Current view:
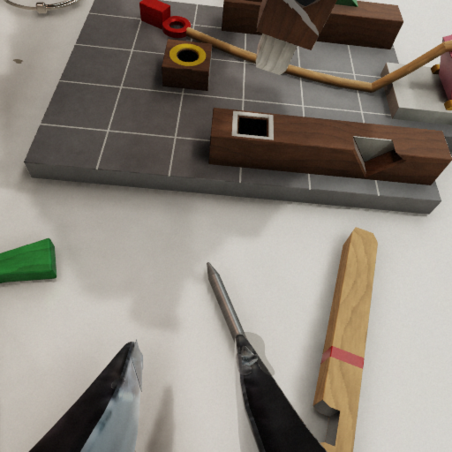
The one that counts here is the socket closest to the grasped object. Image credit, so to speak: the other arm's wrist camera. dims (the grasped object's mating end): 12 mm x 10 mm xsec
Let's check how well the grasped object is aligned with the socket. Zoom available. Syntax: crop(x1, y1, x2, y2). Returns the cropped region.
crop(190, 0, 390, 200)
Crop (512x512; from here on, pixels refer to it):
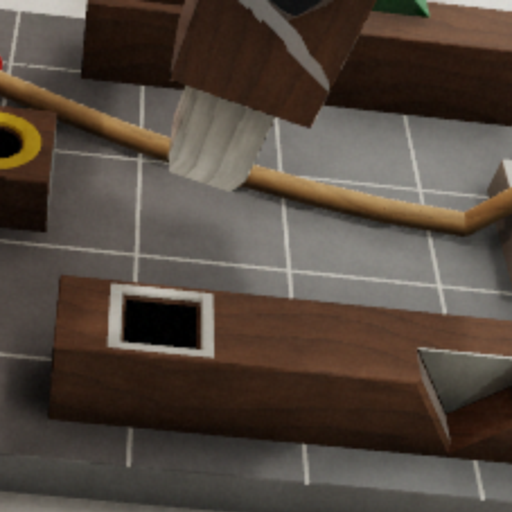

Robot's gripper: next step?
Tilt the grasped object's rear end 11° left, pivoting on its lower end. Roll it 5° counterclockwise, as seen from its rear end. Move the grasped object 2 mm left and 3 mm to the near side. Then push it straight in.

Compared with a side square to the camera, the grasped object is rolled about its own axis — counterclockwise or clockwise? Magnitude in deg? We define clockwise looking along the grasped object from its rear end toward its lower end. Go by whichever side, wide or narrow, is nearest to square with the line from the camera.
10° counterclockwise

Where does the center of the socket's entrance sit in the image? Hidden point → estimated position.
(161, 319)

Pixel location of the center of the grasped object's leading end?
(201, 166)

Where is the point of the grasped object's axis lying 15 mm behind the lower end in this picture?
(240, 75)

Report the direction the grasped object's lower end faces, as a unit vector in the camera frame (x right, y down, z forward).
[-0.27, 0.50, 0.82]

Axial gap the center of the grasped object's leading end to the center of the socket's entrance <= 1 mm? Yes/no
No

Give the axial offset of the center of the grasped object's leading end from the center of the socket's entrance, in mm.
28

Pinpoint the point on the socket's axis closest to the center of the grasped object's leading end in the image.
(188, 178)
